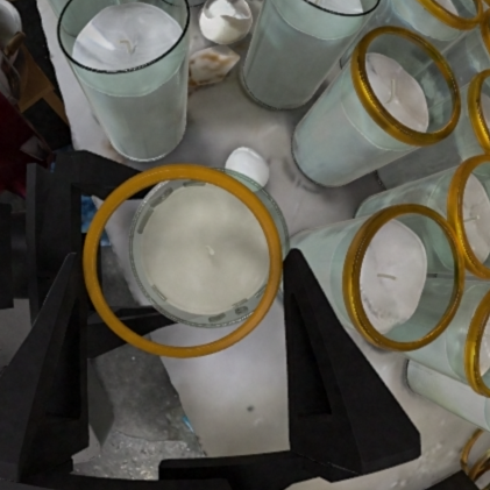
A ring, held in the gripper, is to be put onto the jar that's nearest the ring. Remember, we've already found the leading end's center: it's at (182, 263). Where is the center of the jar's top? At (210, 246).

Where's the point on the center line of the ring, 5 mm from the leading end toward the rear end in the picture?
(182, 266)

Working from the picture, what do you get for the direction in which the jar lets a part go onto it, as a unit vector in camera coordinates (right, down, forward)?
[-0.01, 0.11, 0.99]

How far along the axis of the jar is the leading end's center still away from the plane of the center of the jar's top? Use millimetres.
Hard to tell when looking along the axis: probably 2 to 18 mm. A side view would help.

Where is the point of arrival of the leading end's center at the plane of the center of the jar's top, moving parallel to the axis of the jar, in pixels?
(183, 262)

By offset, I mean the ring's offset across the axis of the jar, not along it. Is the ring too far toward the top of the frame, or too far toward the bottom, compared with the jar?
Too far toward the bottom

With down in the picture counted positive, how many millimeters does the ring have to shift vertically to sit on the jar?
-6.5 mm

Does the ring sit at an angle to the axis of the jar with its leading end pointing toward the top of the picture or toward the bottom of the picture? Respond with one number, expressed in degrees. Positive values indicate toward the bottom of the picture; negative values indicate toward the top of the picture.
-13

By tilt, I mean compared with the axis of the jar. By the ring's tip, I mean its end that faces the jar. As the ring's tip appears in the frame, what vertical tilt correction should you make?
Tip tilted down

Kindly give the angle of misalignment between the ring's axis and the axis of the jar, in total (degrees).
13°

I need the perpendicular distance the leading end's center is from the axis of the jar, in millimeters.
13.0 mm
